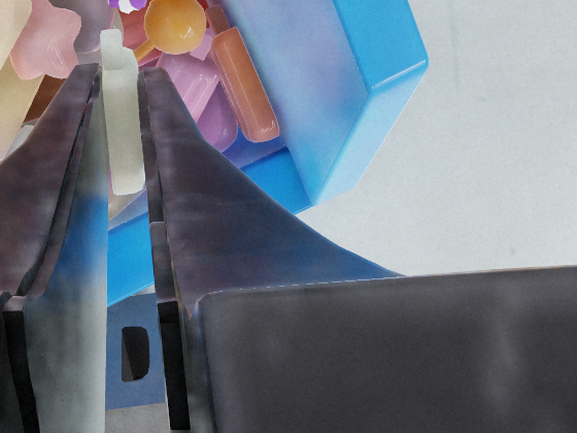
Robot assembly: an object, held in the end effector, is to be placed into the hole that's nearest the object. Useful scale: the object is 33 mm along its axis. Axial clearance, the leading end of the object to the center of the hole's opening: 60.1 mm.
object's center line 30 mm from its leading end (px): x=117, y=45
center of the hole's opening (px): x=135, y=352
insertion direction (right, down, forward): [0.12, 0.84, 0.53]
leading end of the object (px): x=129, y=180
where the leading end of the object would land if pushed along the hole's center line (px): x=168, y=376
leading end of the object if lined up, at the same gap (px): x=91, y=159
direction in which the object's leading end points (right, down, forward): [0.04, 0.86, 0.51]
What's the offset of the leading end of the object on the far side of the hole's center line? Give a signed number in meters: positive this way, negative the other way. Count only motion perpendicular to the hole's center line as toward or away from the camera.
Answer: -0.009
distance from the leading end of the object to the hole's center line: 0.011 m
